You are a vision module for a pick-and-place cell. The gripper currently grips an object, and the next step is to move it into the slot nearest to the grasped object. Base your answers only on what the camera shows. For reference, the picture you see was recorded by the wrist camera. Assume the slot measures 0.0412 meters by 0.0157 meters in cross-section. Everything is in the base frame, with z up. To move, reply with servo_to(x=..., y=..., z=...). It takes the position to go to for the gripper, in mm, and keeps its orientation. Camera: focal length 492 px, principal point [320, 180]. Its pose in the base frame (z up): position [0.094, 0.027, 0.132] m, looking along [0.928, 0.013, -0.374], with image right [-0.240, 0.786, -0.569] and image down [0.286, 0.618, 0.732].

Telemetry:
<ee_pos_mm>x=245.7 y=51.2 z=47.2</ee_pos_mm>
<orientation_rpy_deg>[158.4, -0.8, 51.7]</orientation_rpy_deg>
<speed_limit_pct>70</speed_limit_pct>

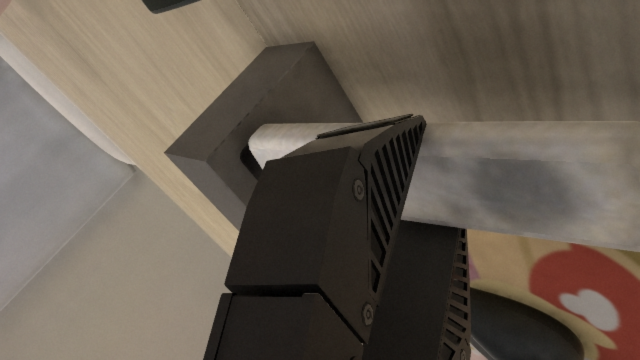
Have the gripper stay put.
servo_to(x=245.7, y=51.2, z=47.2)
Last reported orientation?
[158.4, -0.8, 51.7]
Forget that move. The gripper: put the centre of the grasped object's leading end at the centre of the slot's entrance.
servo_to(x=252.2, y=55.3, z=48.0)
